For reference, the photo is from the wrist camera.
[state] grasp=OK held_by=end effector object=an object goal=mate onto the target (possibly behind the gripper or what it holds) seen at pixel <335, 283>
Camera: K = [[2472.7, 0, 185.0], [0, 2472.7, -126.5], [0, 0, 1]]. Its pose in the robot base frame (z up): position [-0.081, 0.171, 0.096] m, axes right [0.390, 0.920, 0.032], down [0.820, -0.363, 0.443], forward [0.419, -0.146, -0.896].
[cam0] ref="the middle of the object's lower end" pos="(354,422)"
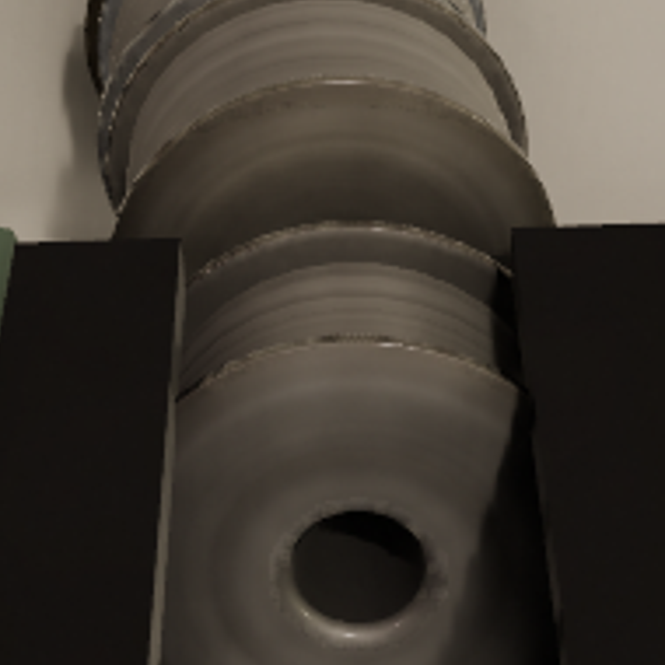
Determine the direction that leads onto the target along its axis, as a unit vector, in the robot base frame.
[0.00, 0.00, -1.00]
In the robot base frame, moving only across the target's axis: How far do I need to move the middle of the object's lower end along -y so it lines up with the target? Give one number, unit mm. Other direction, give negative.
-1.1
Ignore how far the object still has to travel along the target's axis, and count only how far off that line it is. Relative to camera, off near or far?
Far
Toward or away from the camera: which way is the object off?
Away from the camera
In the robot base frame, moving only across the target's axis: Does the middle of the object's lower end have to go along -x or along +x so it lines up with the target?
-x
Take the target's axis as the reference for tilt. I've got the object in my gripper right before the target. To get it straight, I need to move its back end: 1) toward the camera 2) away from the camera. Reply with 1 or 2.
2
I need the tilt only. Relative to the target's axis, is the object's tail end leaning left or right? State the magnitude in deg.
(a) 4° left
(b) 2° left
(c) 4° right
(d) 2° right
a
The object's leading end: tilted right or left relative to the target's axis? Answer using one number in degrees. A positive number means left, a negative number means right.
-4
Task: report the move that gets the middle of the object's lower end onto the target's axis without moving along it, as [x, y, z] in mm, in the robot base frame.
[-3.7, 1.1, 0.0]
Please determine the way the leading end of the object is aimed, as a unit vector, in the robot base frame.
[0.13, 0.03, -0.99]
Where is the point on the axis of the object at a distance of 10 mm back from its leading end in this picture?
(357,549)
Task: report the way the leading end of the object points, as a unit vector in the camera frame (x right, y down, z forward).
[0.05, -0.34, 0.94]
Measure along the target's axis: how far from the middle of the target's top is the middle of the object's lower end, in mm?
5.7 mm
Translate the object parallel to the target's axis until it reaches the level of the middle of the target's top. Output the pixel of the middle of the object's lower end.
(343,348)
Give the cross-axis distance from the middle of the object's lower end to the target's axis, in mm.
3.9
